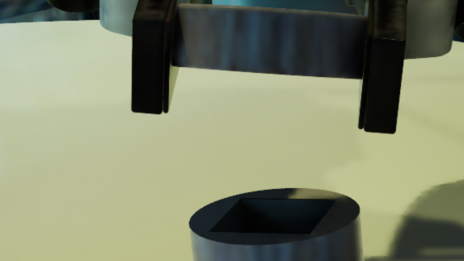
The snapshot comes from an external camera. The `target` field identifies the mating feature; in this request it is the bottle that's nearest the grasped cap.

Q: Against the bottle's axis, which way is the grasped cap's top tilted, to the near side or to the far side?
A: Far side

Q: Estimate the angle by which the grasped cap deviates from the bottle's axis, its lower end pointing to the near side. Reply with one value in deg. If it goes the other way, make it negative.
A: 13

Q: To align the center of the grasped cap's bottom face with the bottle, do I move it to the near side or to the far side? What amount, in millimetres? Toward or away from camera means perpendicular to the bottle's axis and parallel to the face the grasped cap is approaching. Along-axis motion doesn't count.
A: Far side, 0.2 mm

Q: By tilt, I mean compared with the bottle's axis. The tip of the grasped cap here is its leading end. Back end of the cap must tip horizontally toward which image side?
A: Left

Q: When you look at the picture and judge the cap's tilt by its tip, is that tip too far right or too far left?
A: The tip is too far left.

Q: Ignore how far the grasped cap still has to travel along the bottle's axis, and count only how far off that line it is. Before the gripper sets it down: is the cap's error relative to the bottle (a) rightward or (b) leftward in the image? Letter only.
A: a

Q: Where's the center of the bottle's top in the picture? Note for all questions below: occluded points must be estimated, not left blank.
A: (274, 215)

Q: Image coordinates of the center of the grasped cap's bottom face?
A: (268, 72)

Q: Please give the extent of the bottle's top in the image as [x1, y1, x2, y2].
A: [189, 188, 360, 244]

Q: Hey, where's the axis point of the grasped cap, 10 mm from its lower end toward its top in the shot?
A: (272, 22)

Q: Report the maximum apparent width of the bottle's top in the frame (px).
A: 172 px

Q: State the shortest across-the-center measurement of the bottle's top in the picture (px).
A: 55 px

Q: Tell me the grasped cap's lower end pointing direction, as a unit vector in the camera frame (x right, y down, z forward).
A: [-0.07, 1.00, 0.05]

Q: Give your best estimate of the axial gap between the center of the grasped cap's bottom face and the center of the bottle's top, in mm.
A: 29.8 mm

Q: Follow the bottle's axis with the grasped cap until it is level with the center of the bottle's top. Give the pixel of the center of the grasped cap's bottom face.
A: (282, 214)

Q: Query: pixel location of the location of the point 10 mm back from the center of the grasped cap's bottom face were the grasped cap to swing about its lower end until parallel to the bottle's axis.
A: (264, 23)
